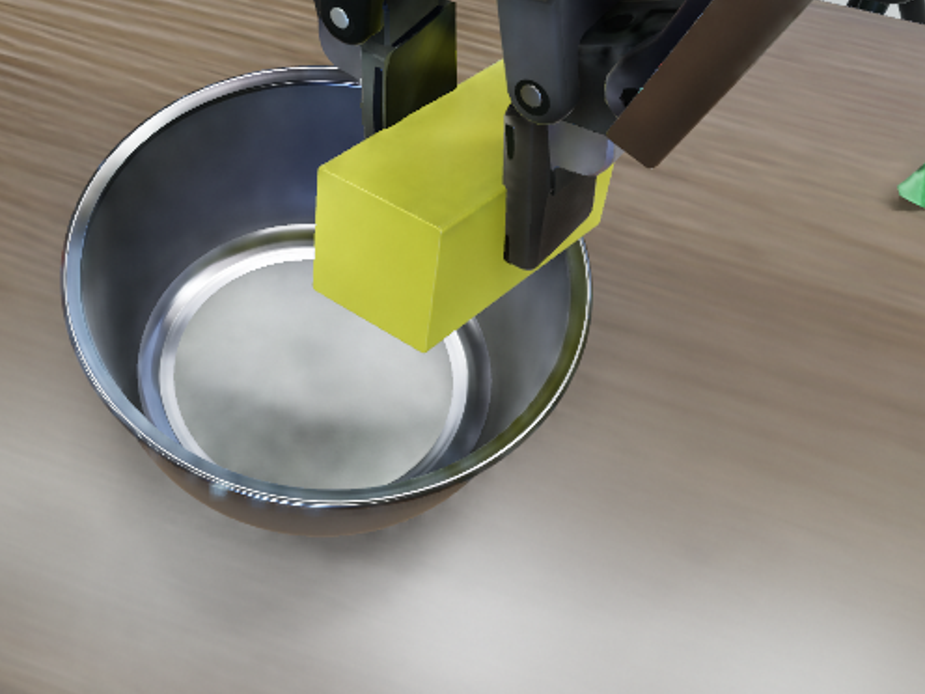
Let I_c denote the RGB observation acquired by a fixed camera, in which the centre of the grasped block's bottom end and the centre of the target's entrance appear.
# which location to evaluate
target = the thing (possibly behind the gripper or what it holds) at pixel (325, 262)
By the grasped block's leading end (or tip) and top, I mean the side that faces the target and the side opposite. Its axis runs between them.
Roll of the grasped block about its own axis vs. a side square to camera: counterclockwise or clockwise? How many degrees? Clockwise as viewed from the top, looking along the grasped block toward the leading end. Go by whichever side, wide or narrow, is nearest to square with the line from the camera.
32 degrees clockwise
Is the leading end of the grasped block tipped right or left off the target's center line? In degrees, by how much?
4 degrees right
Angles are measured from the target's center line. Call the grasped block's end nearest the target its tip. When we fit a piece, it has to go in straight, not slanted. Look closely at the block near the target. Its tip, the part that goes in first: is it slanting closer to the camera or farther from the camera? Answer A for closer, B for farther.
A
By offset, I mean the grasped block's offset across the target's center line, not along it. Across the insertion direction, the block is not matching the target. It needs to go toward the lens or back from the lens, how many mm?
Back from the lens, 4 mm.
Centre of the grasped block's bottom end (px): (459, 257)
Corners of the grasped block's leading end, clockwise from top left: (310, 291), (488, 173), (600, 225), (424, 358)
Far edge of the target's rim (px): (365, 76)
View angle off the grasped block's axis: 54 degrees
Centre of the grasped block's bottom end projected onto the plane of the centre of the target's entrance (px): (448, 299)
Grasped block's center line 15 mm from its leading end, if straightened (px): (471, 212)
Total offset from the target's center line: 28 mm
